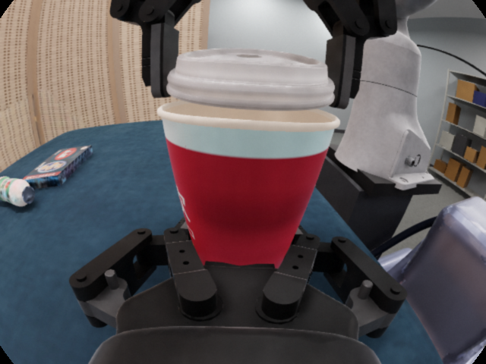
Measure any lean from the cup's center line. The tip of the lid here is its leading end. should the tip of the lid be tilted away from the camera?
no
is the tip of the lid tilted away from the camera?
yes
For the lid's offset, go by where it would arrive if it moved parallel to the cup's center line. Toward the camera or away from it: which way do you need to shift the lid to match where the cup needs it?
Toward
